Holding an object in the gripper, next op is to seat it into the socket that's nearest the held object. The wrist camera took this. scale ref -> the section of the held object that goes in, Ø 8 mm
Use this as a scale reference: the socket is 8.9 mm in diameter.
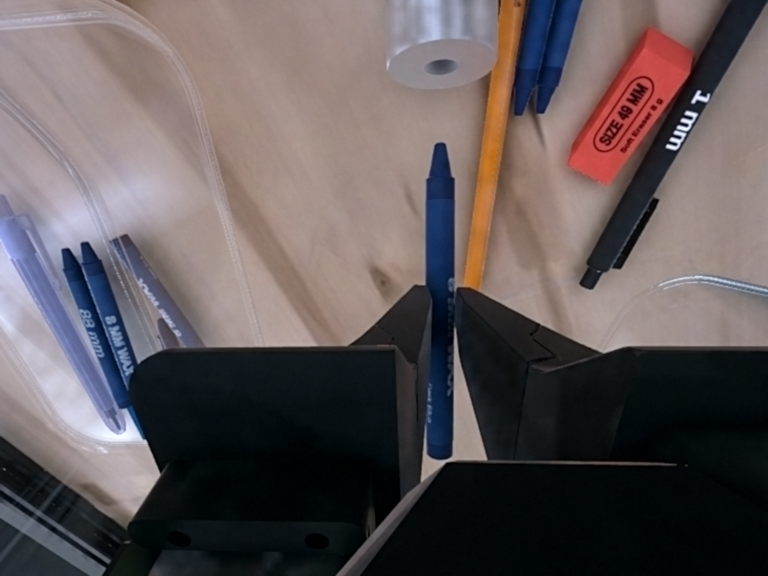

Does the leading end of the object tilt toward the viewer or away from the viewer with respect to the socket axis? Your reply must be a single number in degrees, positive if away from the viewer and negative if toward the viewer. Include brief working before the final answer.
Leading end at (440, 143)
50 mm back along its center line: (439, 326)
If it were straight, that would be at (441, 327)
The difference has a component of 0.7 px away from the viewer
At about 0.75 px/mm, that's 0.7 / 0.75 = 0.9 mm
Its back end leans asin(0.9 / 50) = 1° that way, so its leading end points toward the viewer
=> -1
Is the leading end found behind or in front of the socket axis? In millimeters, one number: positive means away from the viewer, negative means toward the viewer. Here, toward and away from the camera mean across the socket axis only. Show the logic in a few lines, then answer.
Leading end at (440, 143), socket at (441, 67)
Gap along the axis ≈ 19.8 mm
Pushed straight in, it lands at (439, 64)
Its miss has a component of 2.8 px toward the viewer
Scale that way ≈ 1.75 px/mm
Offset = 2.8 / 1.75 = 1.6 mm
=> -1.6
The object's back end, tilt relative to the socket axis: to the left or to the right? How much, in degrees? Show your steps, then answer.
Leading end at (440, 143)
50 mm back along its center line: (439, 326)
If it were straight, that would be at (441, 327)
The difference has a component of 1.8 px to the left
At about 3.58 px/mm, that's 1.8 / 3.58 = 0.5 mm
Its back end leans asin(0.5 / 50) = 1° that way, so its leading end points to the right
=> left, 1 degree
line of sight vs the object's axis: 77 degrees
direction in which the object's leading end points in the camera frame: [-0.02, -0.99, -0.13]
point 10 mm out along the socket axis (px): (441, 106)
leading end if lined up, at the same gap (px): (441, 144)
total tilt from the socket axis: 1 degree
